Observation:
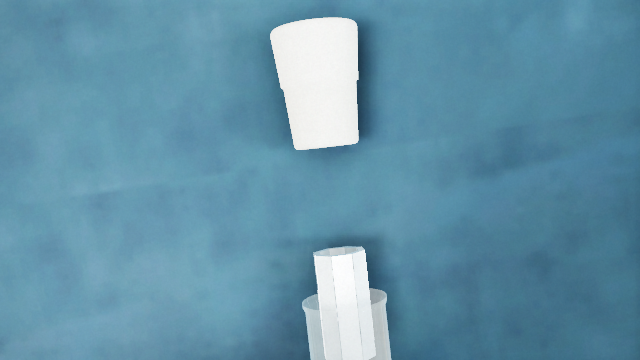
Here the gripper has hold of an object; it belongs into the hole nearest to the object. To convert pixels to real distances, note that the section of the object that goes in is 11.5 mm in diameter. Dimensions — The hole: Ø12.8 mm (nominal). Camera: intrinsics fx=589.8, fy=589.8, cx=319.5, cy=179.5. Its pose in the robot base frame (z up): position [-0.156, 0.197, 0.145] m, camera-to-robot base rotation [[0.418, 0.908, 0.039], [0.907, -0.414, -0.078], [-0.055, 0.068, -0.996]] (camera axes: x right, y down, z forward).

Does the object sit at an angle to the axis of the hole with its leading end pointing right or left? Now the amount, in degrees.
0°
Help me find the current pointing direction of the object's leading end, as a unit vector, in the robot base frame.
[-0.95, 0.31, -0.02]
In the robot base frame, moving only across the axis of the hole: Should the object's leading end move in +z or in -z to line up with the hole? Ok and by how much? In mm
Hard to tell from this view: somewhere between 15 mm -z and 5 mm +z. A closer look or another angle would help.
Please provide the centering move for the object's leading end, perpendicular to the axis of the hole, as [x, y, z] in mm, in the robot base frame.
[0.0, 0.0, -0.1]
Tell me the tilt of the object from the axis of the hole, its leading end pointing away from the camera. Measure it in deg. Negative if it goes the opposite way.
+1
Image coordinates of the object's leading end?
[338, 251]
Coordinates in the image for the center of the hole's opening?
[326, 146]
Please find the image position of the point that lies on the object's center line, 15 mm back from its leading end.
[345, 315]
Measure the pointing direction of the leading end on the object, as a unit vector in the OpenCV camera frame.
[-0.11, -0.99, -0.05]
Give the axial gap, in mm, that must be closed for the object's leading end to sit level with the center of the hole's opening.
24 mm
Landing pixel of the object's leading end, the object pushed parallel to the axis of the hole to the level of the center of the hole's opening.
[326, 146]
